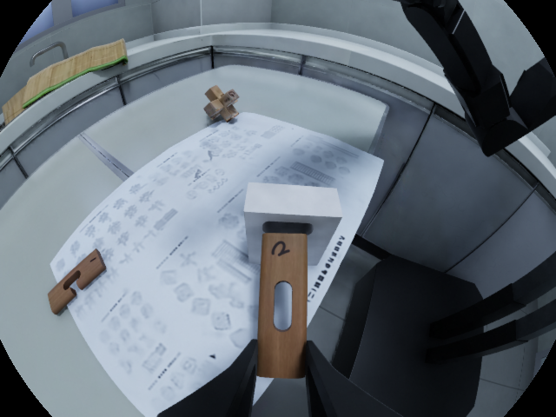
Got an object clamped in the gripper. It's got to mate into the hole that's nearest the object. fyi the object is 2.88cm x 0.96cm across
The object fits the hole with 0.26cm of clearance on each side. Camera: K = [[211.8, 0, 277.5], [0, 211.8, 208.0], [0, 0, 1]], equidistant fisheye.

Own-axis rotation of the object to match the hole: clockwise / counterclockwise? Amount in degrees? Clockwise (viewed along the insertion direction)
6° clockwise
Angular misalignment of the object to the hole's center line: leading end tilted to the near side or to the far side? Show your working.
If it were straight, the object would be seen about 58° from end-on
It's seen about 72° from end-on
Its rear end leans 72 - 58 = 14° to the far side, so its leading end points to the near side
Answer: Near side
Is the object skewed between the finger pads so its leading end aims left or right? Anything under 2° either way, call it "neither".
neither
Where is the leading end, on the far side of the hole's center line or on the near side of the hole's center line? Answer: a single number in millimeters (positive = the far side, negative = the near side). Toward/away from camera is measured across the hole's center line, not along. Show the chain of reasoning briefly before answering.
Leading end at x=284, y=235, hole at x=288, y=228
Gap along the axis ≈ 5.5 mm
Pushed straight in, it lands at x=284, y=228
Its miss has a component of 0.3 px to the near side
Scale that way ≈ 0.86 px/mm
Offset = 0.3 / 0.86 = 0.3 mm
Answer: -0.3
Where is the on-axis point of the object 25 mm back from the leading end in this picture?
x=283, y=274
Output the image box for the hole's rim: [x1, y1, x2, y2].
[262, 221, 313, 235]
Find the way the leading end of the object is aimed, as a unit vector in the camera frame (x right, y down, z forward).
[0.03, -0.91, 0.42]
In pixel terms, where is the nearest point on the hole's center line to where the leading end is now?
x=288, y=235
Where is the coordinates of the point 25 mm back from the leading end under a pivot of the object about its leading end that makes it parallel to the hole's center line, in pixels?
x=284, y=271
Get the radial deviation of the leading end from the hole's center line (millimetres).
2.2
